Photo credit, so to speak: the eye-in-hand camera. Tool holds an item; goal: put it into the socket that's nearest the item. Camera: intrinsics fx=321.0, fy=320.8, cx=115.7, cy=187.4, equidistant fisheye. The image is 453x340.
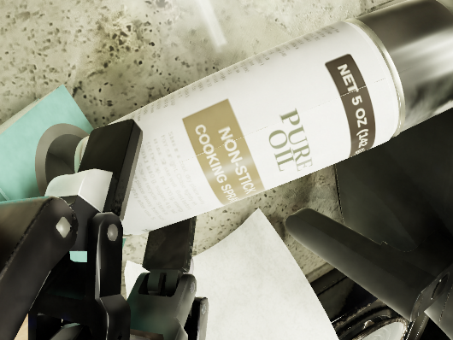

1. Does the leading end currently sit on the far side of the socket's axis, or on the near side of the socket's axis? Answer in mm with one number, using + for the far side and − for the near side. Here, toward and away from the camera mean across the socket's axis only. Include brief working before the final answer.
Leading end at (108, 186), socket at (84, 183)
Gap along the axis ≈ 14.2 mm
Pushed straight in, it lands at (85, 195)
Its miss has a component of 3.5 px to the near side
Scale that way ≈ 1.16 px/mm
Offset = 3.5 / 1.16 = 3.0 mm
=> -3.0
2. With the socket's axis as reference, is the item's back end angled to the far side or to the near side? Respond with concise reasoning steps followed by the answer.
Leading end at (108, 186)
50 mm back along its center line: (206, 145)
If it were straight, that would be at (206, 149)
The difference has a component of 2.0 px to the far side
At about 0.53 px/mm, that's 2.0 / 0.53 = 3.8 mm
Its back end leans asin(3.8 / 50) = 4° that way, so its leading end points to the near side
=> Far side
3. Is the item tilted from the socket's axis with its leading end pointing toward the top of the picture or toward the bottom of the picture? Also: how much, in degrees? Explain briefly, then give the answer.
Leading end at (108, 186)
50 mm back along its center line: (206, 145)
If it were straight, that would be at (206, 149)
The difference has a component of 3.0 px toward the top of the picture
At about 2.42 px/mm, that's 3.0 / 2.42 = 1.2 mm
Its back end leans asin(1.2 / 50) = 1° that way, so its leading end points toward the bottom of the picture
=> Down, 1°
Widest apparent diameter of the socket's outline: 107 px
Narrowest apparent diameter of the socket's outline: 62 px
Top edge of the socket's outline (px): (65, 134)
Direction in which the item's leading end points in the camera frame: [-0.83, 0.34, 0.44]
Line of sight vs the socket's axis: 55°
